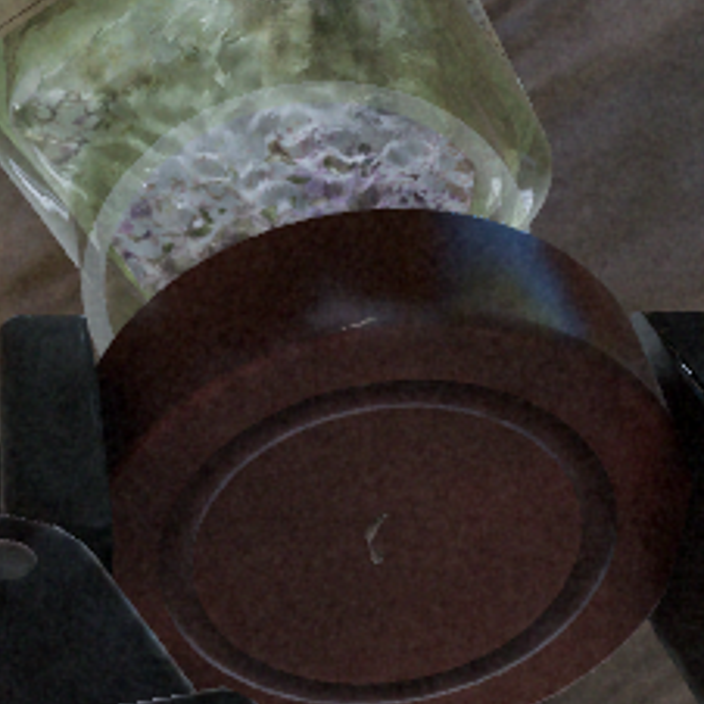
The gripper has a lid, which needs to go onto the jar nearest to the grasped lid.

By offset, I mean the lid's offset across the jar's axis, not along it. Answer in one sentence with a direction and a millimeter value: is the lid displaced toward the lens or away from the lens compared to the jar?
It is displaced 1.9 mm away from the lens.

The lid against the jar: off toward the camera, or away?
away

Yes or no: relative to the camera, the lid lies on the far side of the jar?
Yes

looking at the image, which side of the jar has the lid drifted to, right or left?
right

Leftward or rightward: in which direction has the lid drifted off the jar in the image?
Rightward

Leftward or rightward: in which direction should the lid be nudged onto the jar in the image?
Leftward

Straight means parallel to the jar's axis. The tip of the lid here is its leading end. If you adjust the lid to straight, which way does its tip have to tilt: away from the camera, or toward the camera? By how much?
Away from the camera, 4 degrees
